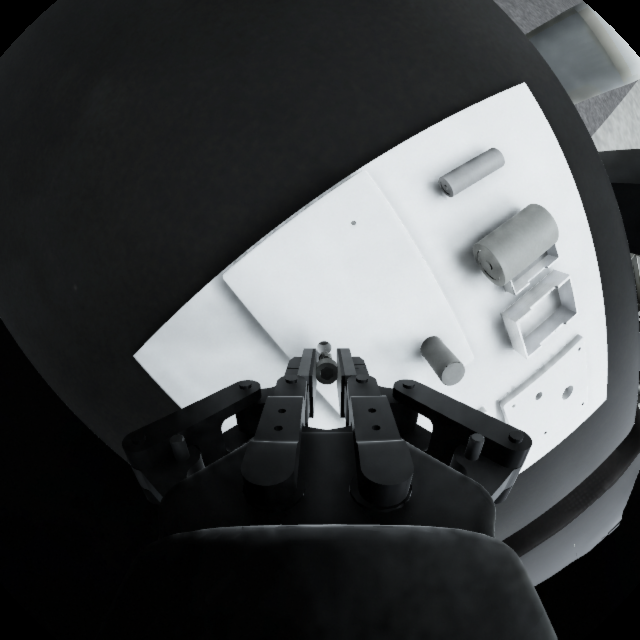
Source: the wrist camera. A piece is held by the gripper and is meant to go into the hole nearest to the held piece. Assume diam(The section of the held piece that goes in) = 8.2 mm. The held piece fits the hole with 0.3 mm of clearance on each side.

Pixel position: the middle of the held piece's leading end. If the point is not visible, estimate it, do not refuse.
(325, 357)
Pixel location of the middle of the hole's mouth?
(324, 347)
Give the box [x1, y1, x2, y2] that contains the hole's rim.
[316, 341, 331, 354]
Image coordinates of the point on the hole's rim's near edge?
(323, 341)
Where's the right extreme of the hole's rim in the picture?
(331, 347)
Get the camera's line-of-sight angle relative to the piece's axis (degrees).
18
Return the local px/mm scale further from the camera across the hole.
1.4
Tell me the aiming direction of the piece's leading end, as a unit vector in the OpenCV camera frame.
[-0.01, -0.18, 0.98]
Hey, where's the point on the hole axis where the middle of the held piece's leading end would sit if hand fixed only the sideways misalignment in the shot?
(324, 350)
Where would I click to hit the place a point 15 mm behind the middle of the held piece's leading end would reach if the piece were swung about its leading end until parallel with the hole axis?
(326, 369)
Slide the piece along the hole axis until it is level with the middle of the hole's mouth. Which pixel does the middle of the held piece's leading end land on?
(325, 354)
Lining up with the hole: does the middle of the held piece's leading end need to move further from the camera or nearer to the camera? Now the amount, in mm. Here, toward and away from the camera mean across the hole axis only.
5 mm nearer
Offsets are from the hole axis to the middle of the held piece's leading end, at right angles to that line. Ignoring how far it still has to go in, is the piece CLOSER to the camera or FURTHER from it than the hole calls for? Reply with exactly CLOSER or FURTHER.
FURTHER
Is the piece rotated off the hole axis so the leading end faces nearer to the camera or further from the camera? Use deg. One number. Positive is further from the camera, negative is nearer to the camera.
9
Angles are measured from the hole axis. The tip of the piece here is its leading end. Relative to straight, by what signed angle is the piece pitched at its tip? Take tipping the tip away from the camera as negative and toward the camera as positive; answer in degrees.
-9°
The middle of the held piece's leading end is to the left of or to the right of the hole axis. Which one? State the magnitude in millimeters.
0 mm
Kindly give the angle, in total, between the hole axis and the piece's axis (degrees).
9
